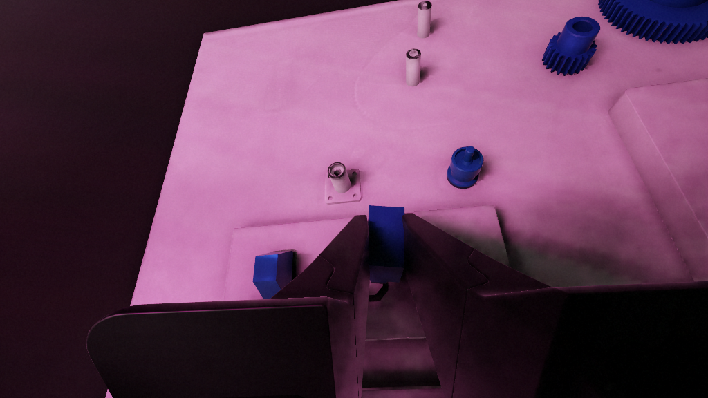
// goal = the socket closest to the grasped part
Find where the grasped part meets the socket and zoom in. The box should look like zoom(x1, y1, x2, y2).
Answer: zoom(320, 200, 420, 300)
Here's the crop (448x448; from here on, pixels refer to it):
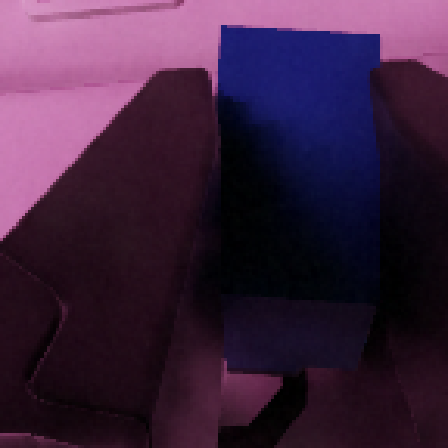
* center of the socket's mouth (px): (223, 323)
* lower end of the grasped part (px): (276, 281)
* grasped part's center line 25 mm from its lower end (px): (294, 165)
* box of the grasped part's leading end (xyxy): [226, 192, 323, 376]
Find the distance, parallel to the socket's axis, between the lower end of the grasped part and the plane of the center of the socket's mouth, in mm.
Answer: Can't tell exactly from nearly end-on: roughly 0 to 9 mm. A side view would help.
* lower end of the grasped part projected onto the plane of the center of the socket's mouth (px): (279, 292)
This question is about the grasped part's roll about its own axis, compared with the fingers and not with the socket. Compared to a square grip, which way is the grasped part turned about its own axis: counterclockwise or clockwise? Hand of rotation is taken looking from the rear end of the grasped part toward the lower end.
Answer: clockwise
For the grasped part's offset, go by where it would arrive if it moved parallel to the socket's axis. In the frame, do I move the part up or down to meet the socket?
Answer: down
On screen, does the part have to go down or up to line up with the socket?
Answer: Down
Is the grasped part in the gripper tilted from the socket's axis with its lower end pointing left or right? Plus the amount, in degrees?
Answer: left, 7 degrees
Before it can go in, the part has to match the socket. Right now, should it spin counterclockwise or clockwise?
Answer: counterclockwise
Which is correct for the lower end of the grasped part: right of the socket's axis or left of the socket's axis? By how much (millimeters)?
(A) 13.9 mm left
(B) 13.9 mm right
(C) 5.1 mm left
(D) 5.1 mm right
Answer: D
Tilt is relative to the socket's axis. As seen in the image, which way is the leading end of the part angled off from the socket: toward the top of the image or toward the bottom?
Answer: bottom
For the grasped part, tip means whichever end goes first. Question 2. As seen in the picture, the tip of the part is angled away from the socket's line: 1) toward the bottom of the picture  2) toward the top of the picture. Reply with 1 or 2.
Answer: 1
